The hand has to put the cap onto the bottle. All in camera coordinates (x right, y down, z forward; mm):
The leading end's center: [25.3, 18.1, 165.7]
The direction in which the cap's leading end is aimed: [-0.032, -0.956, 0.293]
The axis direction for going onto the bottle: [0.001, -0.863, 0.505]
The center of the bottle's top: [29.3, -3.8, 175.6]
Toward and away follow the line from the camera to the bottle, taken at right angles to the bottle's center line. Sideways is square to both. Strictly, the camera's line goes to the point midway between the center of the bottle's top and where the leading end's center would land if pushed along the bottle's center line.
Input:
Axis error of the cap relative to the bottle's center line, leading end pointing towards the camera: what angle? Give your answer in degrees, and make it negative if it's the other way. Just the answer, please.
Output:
13

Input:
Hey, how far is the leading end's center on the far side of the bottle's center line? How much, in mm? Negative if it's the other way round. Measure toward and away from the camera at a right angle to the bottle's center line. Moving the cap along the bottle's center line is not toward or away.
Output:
1.8

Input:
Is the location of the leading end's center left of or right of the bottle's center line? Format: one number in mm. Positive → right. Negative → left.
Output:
-4.4
